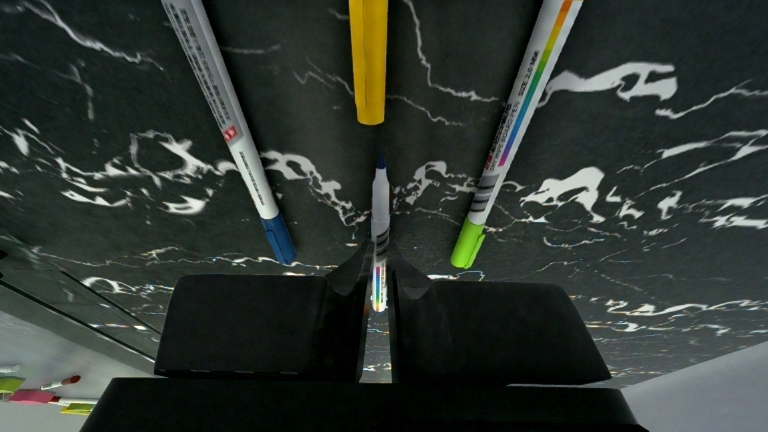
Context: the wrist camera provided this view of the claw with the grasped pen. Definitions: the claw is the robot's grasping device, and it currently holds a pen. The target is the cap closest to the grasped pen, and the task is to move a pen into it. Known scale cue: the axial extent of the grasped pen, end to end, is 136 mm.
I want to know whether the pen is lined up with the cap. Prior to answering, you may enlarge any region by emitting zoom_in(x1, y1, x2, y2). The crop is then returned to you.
zoom_in(320, 90, 450, 220)
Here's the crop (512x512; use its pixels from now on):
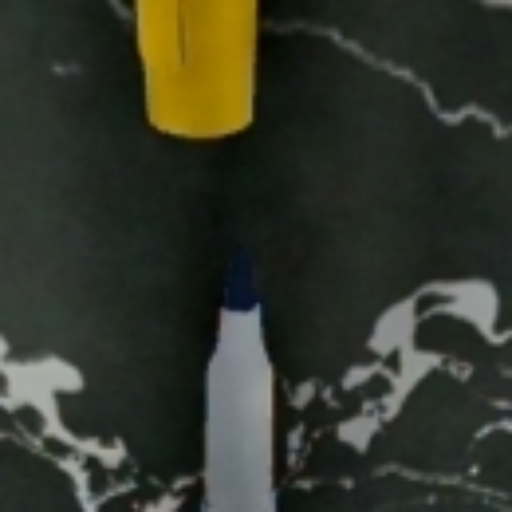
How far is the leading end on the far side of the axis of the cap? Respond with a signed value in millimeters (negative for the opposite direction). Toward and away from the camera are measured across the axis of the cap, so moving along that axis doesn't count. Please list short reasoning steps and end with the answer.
Leading end at (241, 244), cap at (200, 116)
Gap along the axis ≈ 12.3 mm
Pushed straight in, it lands at (242, 134)
Its miss has a component of 17.0 px closer to the camera
Scale that way ≈ 3.8 px/mm
Offset = 17.0 / 3.8 = 4.5 mm
Final answer: -4.5
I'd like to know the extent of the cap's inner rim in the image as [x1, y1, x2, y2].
[156, 100, 244, 134]
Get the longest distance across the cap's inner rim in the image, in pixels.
89
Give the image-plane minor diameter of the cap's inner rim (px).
34
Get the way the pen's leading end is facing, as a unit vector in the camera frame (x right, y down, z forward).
[0.02, -0.76, -0.64]
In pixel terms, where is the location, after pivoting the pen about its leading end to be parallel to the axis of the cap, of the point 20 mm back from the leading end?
(240, 389)
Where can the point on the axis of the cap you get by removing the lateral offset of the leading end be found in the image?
(202, 225)
